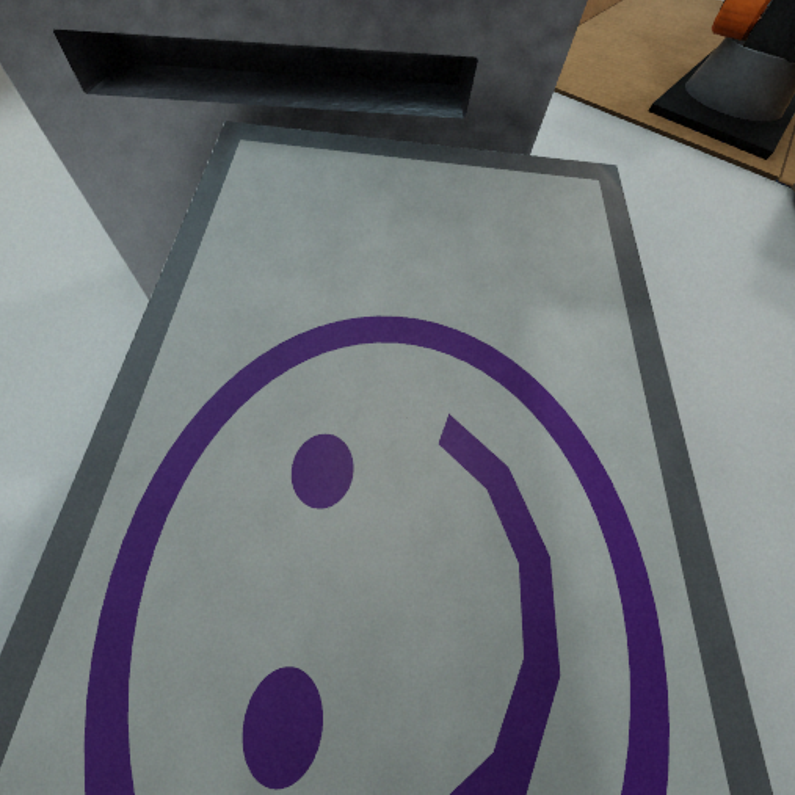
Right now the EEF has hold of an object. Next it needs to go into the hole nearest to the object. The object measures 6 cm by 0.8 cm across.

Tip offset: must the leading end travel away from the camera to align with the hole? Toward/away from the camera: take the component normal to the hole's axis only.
no
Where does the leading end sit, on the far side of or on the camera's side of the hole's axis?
far side
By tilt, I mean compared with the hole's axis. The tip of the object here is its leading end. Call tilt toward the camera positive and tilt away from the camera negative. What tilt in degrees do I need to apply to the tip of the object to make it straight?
-15°
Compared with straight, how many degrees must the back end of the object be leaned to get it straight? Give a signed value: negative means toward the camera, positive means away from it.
-15°
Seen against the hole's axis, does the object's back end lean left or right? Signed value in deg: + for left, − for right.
+1
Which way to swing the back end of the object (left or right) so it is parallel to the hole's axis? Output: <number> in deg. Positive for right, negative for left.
+1
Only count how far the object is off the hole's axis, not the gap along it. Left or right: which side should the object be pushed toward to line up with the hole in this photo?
left
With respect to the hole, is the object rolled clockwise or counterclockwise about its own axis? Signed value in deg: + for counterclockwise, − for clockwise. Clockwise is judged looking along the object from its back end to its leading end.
-1
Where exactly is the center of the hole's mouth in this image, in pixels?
(272, 76)
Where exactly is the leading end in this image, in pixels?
(417, 157)
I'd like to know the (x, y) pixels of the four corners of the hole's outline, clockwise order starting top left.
(51, 28), (478, 57), (465, 118), (84, 94)
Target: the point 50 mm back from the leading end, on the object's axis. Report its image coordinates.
(384, 578)
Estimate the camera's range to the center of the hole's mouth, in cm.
6.8 cm
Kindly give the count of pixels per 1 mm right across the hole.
6.6
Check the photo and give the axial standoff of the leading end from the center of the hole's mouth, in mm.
6.6 mm
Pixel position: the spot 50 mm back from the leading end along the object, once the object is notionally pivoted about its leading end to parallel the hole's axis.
(434, 601)
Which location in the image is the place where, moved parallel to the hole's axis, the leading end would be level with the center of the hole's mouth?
(416, 133)
